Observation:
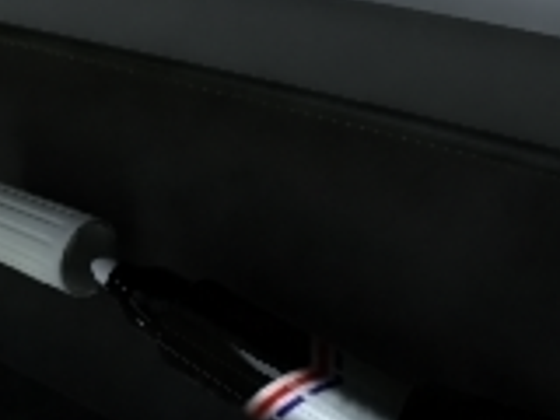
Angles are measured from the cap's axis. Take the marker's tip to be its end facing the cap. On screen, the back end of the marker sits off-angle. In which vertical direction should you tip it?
Up
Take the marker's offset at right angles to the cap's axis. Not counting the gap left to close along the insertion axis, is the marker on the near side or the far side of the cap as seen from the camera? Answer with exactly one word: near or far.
near
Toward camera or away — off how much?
2 mm toward the camera.
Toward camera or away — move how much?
2 mm away from the camera.
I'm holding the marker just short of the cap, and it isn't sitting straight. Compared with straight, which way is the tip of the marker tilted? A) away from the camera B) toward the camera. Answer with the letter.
B
